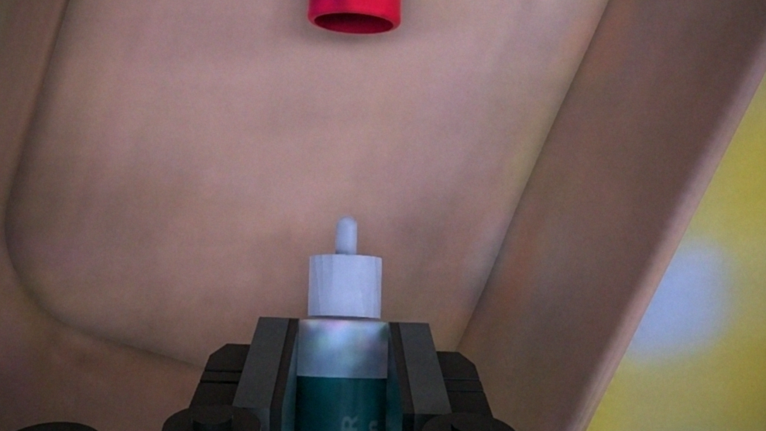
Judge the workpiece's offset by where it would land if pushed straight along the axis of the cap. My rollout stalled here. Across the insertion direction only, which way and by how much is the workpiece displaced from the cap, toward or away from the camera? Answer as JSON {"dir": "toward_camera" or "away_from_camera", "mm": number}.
{"dir": "away_from_camera", "mm": 2}
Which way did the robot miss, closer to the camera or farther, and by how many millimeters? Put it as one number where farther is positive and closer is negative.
+2 mm
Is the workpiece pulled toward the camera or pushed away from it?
pushed
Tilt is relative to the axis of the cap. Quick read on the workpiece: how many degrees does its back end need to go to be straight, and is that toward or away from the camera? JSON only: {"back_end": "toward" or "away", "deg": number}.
{"back_end": "away", "deg": 5}
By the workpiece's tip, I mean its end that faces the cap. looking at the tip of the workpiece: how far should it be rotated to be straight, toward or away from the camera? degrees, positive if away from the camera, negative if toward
-5°
